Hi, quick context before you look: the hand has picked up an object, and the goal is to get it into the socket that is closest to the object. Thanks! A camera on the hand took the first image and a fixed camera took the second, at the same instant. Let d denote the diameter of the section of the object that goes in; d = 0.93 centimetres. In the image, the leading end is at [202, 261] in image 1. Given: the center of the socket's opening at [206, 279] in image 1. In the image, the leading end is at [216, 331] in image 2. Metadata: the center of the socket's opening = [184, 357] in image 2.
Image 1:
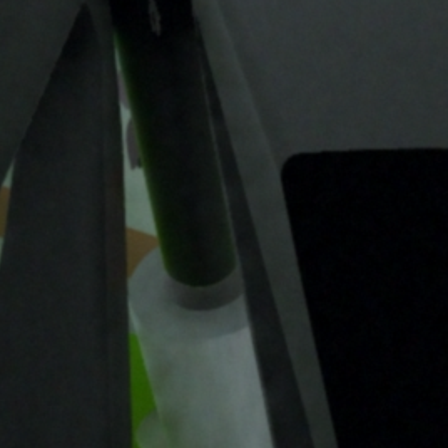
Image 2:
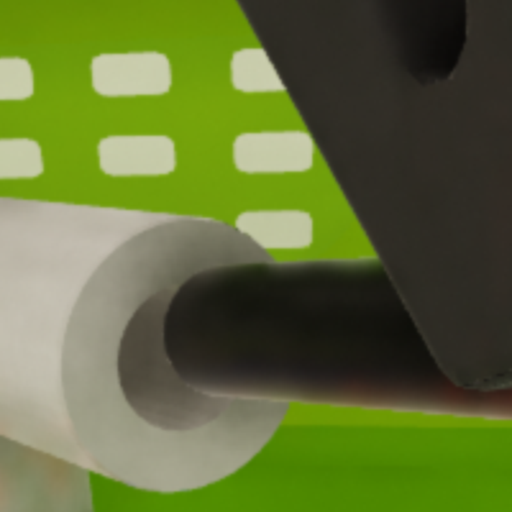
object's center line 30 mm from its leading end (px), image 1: [163, 52]
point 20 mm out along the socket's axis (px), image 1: [179, 147]
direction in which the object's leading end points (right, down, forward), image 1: [0.16, 0.81, 0.56]
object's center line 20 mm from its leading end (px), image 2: [368, 333]
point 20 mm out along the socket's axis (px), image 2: [330, 393]
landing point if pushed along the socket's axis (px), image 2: [183, 324]
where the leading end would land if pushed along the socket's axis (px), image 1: [208, 292]

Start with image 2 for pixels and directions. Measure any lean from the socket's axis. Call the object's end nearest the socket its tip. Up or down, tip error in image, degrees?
Down 5.1°

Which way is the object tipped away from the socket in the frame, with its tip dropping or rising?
dropping

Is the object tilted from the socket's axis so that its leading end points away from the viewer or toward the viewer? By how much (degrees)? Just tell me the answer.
away, 2.9°
